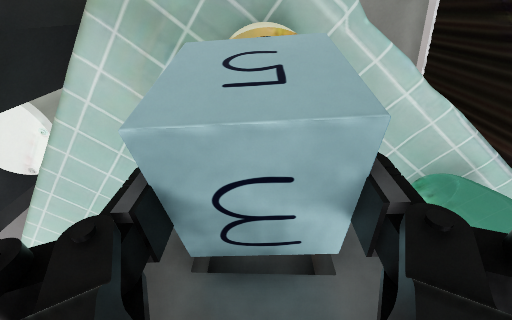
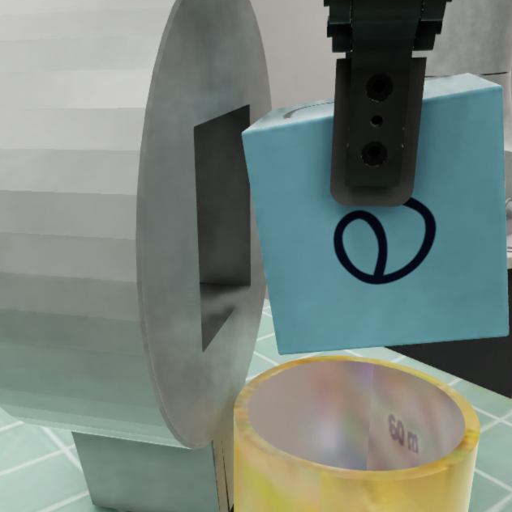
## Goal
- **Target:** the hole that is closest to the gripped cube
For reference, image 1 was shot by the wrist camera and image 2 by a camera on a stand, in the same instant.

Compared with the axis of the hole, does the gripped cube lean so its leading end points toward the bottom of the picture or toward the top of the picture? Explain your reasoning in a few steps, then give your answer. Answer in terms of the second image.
Leading end at [274, 224]
50 mm back along its center line: [426, 203]
If it were straight, that would be at [426, 231]
The difference has a component of 28.3 px toward the top of the picture
At about 3.15 px/mm, that's 28.3 / 3.15 = 9.0 mm
Its tail end leans asin(9.0 / 50) = 10° that way, so its leading end points toward the bottom of the picture
Final answer: Down
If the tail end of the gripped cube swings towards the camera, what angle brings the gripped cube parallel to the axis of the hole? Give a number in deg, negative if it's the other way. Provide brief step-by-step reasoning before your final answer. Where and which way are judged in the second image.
If it were straight, the gripped cube would be seen about 79° from end-on
It's seen about 81° from end-on
Its tail end leans 81 - 79 = 2° further from the camera, so its leading end points nearer to the camera
Final answer: 2
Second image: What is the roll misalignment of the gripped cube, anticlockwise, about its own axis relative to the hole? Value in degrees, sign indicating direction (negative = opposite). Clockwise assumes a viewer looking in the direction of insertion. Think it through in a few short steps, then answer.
Across its leading end, its midline runs from [257, 119] to [289, 318]
Matched to the hole, that would run from [257, 119] to [289, 318]
So it's rolled about 0°
Final answer: 0
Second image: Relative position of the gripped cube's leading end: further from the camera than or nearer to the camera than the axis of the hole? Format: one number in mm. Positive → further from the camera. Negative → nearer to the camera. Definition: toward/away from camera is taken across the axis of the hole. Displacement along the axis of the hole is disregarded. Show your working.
The second image: leading end at [274, 224], hole at [227, 221]
The first image: leading end at [262, 192], hole at [262, 214]
Let g be the gap along the axis, d the offset away from the second image's camera, and s the offset downward in the second image
s ≈ 0.3 mm
In the second image it looks 16.2 mm out along the axis: 0.96 g + 0.27 d = 16.2
In the first image it looks -0.5 mm across the axis (right is positive): -0.98 d + 0.22 s = -0.5
Solving: g = 16.7 mm, d = 0.6 mm
Final answer: 0.6
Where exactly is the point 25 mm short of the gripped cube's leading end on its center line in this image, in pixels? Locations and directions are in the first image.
[259, 159]
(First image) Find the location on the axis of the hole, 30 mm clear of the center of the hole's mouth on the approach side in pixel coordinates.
[264, 173]
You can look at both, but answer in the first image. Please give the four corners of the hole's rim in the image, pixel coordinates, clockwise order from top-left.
[215, 176], [308, 178], [336, 275], [190, 272]
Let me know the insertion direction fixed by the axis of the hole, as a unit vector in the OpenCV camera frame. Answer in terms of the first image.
[-0.01, 0.83, 0.55]
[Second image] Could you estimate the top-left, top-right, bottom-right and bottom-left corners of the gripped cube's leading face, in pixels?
[240, 132], [271, 109], [298, 288], [278, 356]
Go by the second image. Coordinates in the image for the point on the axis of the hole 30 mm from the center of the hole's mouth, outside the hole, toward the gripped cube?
[313, 225]
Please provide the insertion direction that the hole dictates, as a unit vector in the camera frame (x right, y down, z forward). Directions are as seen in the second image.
[-0.95, -0.10, 0.28]
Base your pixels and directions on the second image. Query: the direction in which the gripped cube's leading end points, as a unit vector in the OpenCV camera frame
[-0.96, 0.09, 0.28]
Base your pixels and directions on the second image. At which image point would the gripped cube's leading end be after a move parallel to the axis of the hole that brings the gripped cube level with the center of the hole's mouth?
[227, 222]
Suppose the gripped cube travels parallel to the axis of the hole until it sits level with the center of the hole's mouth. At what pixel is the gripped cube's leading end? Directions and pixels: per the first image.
[261, 214]
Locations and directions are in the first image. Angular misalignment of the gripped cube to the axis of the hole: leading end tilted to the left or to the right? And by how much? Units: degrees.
4° right
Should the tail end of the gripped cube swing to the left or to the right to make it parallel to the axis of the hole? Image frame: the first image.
Right
